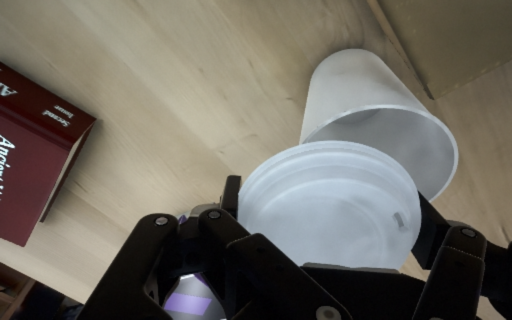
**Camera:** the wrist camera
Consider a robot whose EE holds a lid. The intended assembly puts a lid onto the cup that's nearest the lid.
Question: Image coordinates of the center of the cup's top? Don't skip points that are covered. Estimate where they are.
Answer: (370, 173)

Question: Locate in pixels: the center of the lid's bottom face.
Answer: (324, 222)

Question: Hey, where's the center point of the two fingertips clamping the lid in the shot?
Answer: (315, 188)

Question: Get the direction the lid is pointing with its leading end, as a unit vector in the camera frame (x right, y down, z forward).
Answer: [0.05, -0.49, 0.87]

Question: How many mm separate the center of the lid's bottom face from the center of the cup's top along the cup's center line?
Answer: 24.4 mm

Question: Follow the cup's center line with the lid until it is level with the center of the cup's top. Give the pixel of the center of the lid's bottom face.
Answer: (321, 184)

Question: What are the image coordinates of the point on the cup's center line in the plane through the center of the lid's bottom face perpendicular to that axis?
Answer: (380, 211)

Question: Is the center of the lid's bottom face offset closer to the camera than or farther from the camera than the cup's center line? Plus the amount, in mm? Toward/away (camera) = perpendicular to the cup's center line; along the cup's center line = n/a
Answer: farther, 3.4 mm

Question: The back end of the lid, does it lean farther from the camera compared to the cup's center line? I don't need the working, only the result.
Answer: no

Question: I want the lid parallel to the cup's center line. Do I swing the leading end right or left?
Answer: right

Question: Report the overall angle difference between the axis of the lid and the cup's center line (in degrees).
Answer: 11°
